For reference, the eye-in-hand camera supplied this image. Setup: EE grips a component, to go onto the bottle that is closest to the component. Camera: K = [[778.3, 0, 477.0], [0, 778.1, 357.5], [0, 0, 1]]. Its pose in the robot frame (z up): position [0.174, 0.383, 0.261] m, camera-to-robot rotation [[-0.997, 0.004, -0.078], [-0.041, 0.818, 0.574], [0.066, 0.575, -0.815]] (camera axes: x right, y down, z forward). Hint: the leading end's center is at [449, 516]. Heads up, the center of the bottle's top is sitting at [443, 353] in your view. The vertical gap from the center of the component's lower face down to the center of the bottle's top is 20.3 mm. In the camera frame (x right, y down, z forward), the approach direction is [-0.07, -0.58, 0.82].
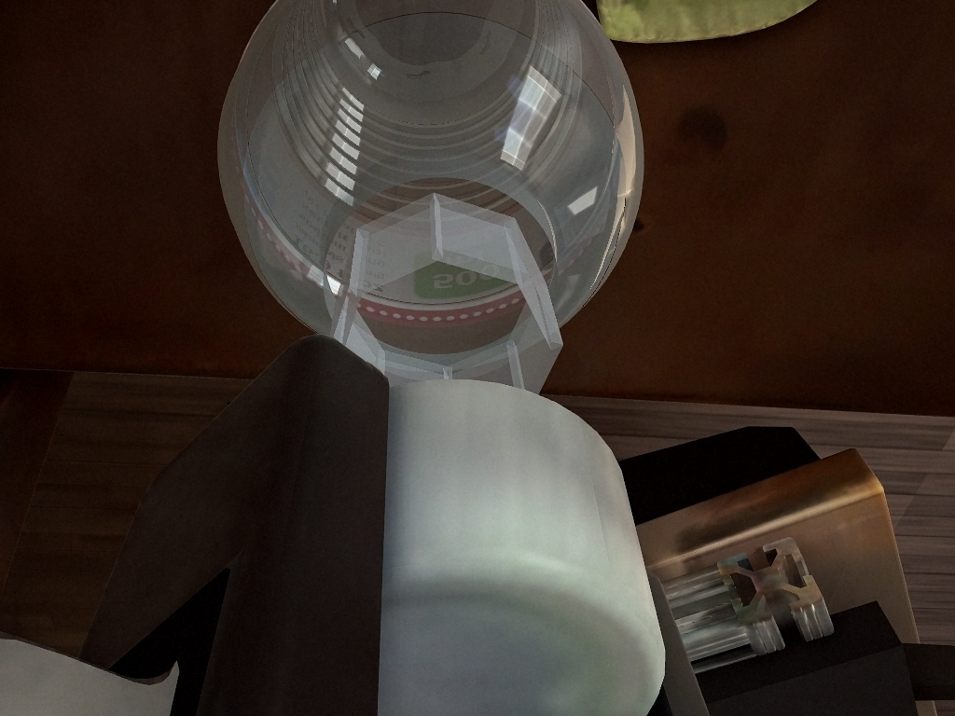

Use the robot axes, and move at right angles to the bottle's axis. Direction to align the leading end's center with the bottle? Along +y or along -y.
-y

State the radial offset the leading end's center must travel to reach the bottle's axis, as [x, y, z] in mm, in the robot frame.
[-0.1, -2.7, 0.0]

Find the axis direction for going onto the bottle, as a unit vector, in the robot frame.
[0.00, 0.00, -1.00]

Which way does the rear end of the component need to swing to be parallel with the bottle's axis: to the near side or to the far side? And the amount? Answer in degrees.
Near side, 1 deg

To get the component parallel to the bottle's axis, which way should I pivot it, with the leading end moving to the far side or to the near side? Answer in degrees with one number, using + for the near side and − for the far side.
-1

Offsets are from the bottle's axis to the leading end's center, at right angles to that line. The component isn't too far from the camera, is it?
Yes, it is.

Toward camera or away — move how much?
2.7 mm toward the camera.

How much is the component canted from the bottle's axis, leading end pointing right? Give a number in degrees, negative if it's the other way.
+1

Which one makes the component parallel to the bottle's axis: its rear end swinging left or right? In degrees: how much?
Right, 1 deg

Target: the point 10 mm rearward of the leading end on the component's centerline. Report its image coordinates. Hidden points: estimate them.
[452, 617]

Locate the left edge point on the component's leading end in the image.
[271, 524]

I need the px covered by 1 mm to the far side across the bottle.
7.9

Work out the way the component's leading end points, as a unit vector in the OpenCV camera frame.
[-0.05, -0.59, 0.80]

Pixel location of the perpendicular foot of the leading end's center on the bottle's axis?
[451, 493]

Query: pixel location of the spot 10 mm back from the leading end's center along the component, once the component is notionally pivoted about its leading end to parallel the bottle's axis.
[454, 615]

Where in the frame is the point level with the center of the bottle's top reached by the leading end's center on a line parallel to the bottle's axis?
[442, 374]
